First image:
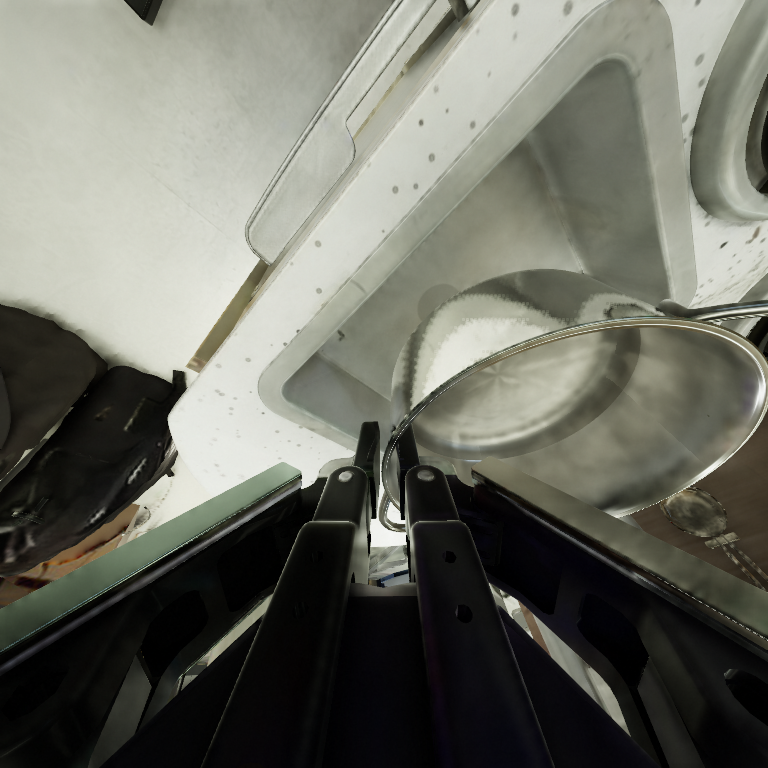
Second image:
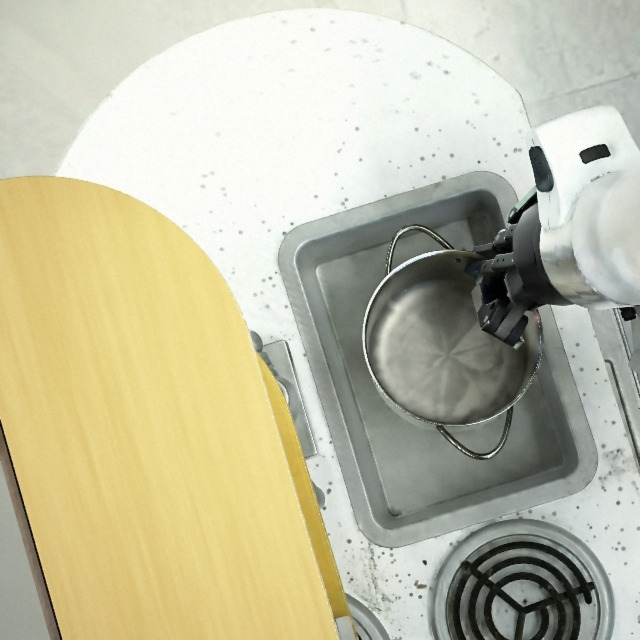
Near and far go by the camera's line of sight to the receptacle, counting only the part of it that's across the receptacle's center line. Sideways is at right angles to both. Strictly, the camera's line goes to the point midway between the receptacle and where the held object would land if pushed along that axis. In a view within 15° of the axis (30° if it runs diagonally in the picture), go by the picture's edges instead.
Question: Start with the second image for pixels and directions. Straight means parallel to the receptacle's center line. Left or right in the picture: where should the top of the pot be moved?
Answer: Left
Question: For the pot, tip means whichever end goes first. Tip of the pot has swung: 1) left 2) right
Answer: 1
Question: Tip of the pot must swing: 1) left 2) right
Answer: 2
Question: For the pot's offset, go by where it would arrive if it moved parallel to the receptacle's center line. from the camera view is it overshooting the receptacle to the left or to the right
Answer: to the right
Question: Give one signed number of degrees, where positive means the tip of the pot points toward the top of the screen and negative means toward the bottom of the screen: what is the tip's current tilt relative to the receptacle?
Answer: -7
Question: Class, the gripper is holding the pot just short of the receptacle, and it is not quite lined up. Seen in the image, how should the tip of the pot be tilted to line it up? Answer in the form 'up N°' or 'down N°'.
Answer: up 7°
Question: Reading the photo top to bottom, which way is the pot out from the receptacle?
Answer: Toward the bottom
